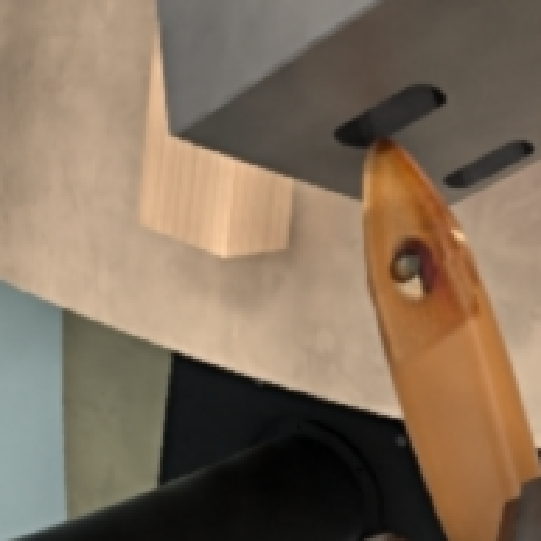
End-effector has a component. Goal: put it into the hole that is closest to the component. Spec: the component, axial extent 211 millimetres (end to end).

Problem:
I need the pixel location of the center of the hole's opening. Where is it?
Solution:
(389, 117)
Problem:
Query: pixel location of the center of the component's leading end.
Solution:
(381, 139)
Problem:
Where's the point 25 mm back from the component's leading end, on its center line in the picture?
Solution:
(411, 241)
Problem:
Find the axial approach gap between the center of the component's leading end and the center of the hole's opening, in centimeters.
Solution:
0.2
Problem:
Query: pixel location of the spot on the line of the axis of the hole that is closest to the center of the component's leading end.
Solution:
(391, 124)
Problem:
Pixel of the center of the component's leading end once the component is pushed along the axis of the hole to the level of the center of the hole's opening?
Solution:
(379, 132)
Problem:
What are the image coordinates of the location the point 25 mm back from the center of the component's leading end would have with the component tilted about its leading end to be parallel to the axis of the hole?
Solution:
(414, 253)
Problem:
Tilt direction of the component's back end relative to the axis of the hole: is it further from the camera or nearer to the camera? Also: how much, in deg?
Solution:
12.9 degrees nearer
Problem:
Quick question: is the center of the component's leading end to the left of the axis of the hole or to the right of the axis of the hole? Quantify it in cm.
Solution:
0.3 cm left
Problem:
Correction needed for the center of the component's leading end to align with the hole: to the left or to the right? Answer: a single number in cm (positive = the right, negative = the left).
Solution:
0.3
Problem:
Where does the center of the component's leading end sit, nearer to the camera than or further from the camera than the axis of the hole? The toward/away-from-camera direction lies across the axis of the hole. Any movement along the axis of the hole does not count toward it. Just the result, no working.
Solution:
further
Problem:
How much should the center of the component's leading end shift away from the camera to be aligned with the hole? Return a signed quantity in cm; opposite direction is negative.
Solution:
-0.5
